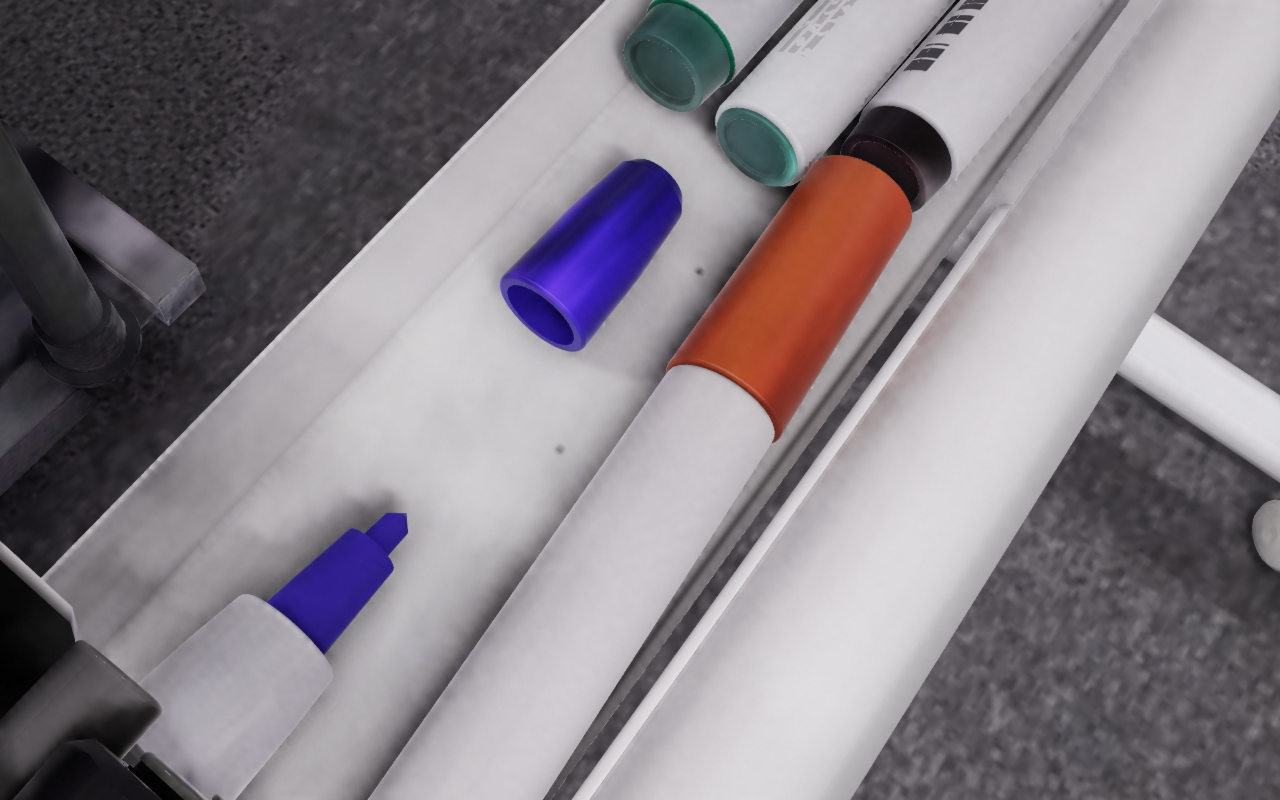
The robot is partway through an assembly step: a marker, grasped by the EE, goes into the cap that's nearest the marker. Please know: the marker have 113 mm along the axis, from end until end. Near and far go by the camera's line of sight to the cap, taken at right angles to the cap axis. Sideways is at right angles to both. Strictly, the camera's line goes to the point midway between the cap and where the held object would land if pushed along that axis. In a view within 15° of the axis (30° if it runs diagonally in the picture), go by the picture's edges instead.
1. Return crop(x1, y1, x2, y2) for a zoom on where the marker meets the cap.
crop(160, 200, 760, 800)
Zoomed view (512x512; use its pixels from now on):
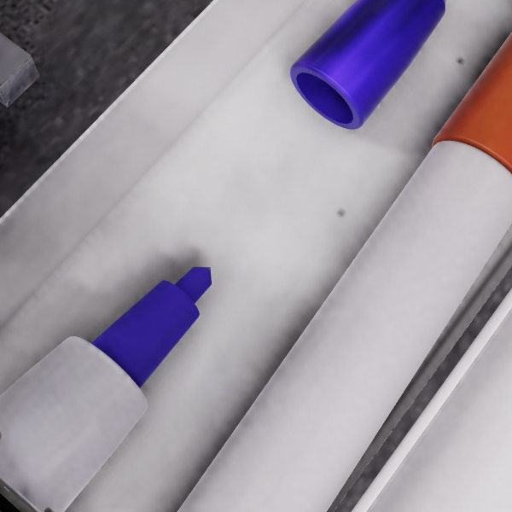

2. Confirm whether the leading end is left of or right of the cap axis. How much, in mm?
Right, 3.9 mm

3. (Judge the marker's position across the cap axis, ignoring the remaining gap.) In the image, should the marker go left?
Yes

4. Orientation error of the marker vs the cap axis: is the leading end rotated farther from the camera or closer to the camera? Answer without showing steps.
Farther

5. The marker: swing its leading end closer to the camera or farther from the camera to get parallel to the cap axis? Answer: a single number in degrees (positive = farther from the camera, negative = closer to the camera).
-8

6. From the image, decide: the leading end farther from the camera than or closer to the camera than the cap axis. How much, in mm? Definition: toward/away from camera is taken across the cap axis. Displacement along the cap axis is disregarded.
Farther, 2.0 mm

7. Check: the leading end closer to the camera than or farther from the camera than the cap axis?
Farther

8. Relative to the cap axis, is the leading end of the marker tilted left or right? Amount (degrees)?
Right, 3°

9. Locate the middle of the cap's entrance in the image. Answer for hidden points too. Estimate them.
(324, 98)

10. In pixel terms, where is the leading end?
(210, 267)

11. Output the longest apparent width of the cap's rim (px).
71 px

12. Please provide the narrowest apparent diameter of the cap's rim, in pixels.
26 px

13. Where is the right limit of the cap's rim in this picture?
(351, 122)

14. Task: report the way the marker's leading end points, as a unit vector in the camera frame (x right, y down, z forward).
[0.58, -0.65, 0.50]

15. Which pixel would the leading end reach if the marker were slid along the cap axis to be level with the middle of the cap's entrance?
(339, 117)

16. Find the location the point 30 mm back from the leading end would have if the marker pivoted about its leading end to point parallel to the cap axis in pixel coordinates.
(76, 422)
